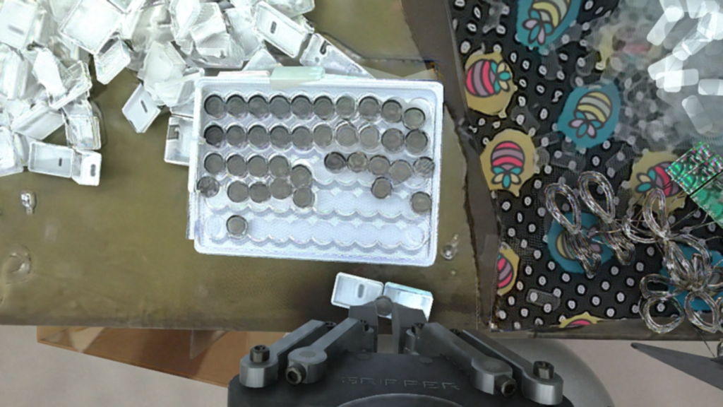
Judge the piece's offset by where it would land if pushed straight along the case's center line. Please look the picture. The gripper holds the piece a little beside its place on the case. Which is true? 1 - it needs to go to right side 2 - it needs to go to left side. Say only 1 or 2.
1
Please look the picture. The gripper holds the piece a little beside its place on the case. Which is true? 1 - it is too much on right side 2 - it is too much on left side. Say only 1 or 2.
2
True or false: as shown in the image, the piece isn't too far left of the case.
False
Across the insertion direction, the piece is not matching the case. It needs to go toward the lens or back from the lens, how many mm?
Back from the lens, 0.9 mm.
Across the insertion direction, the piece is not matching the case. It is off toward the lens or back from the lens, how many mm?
Toward the lens, 0.9 mm.
